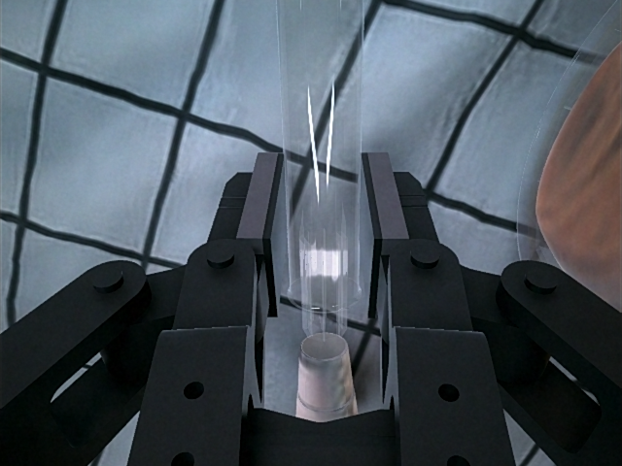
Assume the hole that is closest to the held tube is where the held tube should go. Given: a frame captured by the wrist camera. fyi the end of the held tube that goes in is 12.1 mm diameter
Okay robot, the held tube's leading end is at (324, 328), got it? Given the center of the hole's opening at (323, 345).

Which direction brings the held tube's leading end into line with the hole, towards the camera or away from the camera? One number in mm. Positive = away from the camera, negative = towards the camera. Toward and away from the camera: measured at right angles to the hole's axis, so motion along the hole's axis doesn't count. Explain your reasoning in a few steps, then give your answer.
Leading end at (324, 328), hole at (323, 345)
Gap along the axis ≈ 8.5 mm
Pushed straight in, it lands at (325, 352)
Its miss has a component of 7.2 px towards the camera
Scale that way ≈ 2.01 px/mm
Offset = 7.2 / 2.01 = 3.6 mm
Final answer: +3.6
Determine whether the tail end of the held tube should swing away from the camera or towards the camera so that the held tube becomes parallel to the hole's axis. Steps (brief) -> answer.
If it were straight, the held tube would be seen about 56° from end-on
It's seen about 54° from end-on
Its tail end leans 56 - 54 = 2° towards the camera, so its leading end points away from the camera
Final answer: away
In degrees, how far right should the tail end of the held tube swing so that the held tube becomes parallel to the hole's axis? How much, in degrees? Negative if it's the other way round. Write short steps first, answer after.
Leading end at (324, 328)
50 mm back along its center line: (322, 162)
If it were straight, that would be at (317, 161)
The difference has a component of 5.1 px right
At about 3.99 px/mm, that's 5.1 / 3.99 = 1.3 mm
Its tail end leans asin(1.3 / 50) = 1° that way, so its leading end points left
Final answer: -1
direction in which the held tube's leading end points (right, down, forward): [0.02, 0.91, 0.42]
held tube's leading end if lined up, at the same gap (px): (322, 321)
